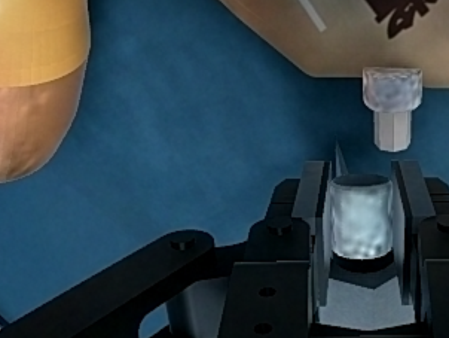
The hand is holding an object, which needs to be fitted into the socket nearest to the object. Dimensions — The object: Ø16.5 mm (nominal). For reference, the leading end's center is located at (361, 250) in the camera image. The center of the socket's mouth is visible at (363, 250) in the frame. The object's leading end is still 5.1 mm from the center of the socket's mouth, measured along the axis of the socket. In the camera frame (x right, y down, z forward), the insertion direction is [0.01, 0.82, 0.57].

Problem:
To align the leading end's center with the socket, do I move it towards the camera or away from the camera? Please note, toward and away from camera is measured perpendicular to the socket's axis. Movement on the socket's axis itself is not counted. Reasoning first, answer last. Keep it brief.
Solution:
Leading end at (361, 250), socket at (363, 250)
Gap along the axis ≈ 5.1 mm
Pushed straight in, it lands at (362, 264)
Its miss has a component of 14.3 px towards the camera
Scale that way ≈ 2.42 px/mm
Offset = 14.3 / 2.42 = 5.9 mm
Answer: Away

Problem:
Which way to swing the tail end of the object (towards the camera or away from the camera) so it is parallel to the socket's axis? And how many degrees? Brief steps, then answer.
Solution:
Leading end at (361, 250)
10 mm back along its center line: (361, 214)
If it were straight, that would be at (361, 220)
The difference has a component of 8.4 px away from the camera
At about 2.39 px/mm, that's 8.4 / 2.39 = 3.5 mm
Its tail end leans asin(3.5 / 10) = 20° that way, so its leading end points towards the camera
Answer: Towards, 20°
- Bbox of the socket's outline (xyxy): [330, 228, 397, 273]
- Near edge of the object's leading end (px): (362, 261)
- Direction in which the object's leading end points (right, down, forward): [0.01, 0.97, 0.24]
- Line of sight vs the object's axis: 69°
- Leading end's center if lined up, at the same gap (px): (363, 235)
